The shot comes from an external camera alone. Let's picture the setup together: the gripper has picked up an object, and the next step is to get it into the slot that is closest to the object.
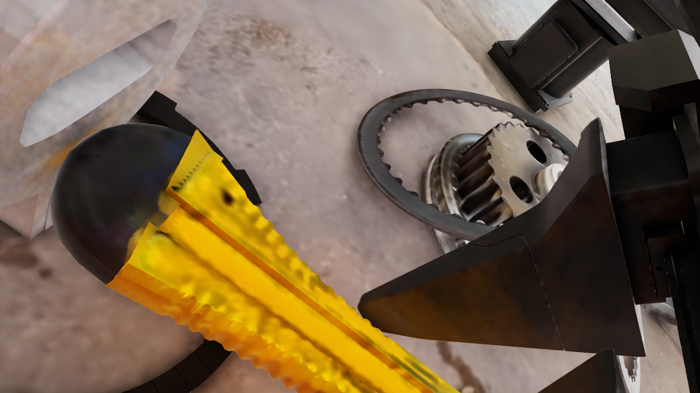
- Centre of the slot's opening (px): [107, 78]
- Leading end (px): [78, 146]
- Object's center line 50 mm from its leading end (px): [255, 279]
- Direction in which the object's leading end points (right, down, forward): [-0.74, -0.63, -0.23]
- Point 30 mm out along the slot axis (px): [228, 171]
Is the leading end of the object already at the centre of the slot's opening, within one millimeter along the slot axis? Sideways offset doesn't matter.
Yes
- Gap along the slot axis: 0.5 mm
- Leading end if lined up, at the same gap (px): [109, 79]
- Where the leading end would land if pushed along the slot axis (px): [77, 145]
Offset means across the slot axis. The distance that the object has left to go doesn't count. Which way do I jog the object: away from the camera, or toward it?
toward
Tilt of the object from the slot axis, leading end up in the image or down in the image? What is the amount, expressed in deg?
Up, 1.0 deg
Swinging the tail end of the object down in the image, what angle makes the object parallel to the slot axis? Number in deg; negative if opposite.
-1.0
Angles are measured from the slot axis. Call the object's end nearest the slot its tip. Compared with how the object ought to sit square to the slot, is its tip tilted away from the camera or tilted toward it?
Toward it
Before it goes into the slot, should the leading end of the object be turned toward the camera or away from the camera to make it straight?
away
